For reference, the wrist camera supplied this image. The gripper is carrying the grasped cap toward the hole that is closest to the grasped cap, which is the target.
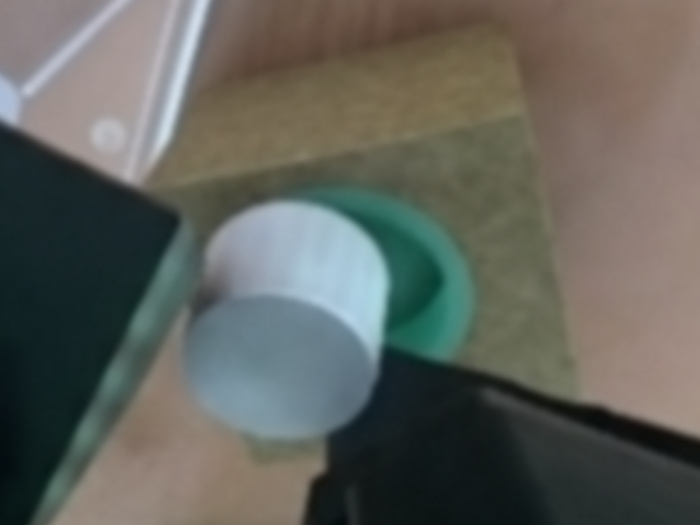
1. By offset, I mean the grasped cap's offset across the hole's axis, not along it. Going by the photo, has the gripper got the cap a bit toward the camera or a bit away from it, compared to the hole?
A bit toward the camera, 5.4 mm.
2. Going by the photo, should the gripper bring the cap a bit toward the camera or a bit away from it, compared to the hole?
A bit away from the camera, 5.4 mm.
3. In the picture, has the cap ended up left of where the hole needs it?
Yes
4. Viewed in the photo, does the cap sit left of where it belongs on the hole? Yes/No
Yes
